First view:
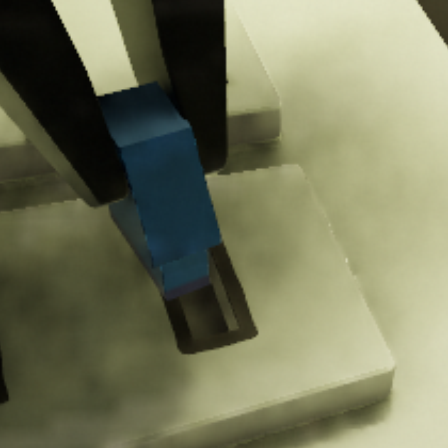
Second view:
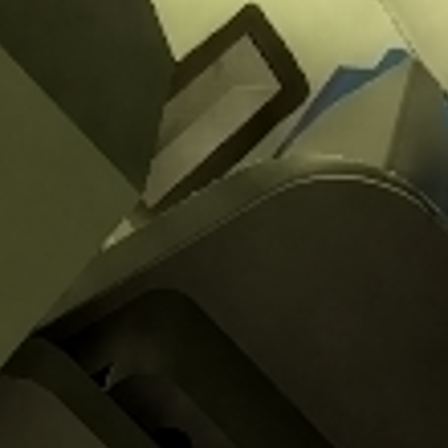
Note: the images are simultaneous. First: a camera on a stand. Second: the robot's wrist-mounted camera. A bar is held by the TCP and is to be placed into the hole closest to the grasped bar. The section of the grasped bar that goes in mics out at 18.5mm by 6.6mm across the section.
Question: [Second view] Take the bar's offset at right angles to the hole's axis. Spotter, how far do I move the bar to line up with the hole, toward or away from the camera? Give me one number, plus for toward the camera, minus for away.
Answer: +5.0 mm

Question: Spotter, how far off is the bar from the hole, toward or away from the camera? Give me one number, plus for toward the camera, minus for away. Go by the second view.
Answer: -5.0 mm

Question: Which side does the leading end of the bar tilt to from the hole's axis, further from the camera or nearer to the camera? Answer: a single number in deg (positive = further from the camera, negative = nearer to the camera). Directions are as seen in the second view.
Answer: 0

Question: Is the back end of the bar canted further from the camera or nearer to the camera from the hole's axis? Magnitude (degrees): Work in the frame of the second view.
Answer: 0°

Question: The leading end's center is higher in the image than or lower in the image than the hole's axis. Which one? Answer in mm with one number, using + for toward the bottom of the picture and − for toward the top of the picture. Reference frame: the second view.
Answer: 2.9

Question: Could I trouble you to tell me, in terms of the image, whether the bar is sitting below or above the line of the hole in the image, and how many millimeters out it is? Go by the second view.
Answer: Below, 2.9 mm

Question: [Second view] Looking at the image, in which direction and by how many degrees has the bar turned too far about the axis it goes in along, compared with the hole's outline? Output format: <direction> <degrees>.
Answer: counterclockwise 12
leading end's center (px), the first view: (159, 249)
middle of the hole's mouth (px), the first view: (200, 288)
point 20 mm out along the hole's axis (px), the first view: (192, 202)
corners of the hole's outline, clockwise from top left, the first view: (161, 250), (208, 241), (241, 328), (192, 340)
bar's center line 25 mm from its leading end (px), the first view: (139, 118)
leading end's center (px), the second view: (306, 162)
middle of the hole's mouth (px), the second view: (201, 119)
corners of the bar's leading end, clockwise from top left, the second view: (338, 65), (381, 109), (273, 261), (228, 217)
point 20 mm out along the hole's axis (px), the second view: (302, 130)
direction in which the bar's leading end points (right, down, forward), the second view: [-0.50, 0.12, 0.86]
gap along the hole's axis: 13.0 mm
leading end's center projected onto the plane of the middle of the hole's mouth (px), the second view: (240, 154)
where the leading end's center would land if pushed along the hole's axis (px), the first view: (167, 303)
